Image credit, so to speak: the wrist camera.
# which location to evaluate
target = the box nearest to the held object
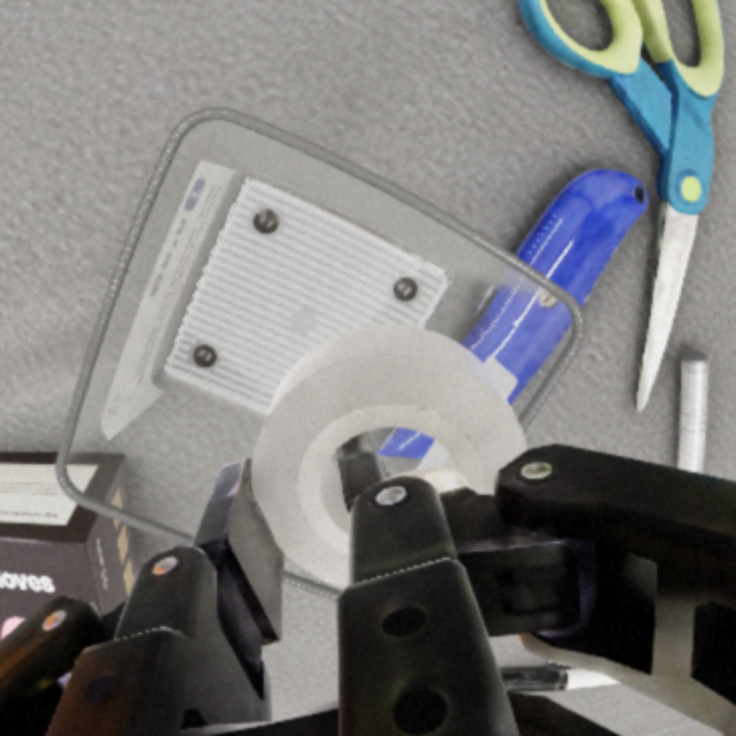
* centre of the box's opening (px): [308, 401]
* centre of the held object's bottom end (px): [389, 444]
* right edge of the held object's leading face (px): [511, 427]
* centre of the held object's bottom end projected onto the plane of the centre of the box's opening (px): [385, 433]
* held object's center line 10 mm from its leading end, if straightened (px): [396, 465]
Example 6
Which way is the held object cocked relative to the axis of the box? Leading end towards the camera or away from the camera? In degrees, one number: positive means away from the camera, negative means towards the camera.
0
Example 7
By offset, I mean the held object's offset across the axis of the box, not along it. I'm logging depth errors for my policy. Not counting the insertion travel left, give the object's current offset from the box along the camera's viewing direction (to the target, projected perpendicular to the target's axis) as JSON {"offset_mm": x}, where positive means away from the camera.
{"offset_mm": 11.7}
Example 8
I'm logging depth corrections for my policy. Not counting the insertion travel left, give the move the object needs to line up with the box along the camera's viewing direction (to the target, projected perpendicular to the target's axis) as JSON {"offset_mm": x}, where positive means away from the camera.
{"offset_mm": -11.7}
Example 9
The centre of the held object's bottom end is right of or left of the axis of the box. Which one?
right
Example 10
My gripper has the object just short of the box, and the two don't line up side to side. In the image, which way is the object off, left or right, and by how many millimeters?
Right, 15.3 mm
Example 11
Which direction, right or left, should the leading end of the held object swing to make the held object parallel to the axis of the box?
left
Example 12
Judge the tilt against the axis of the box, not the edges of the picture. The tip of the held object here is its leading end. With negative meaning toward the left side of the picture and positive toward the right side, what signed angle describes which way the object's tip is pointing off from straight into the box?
+7°
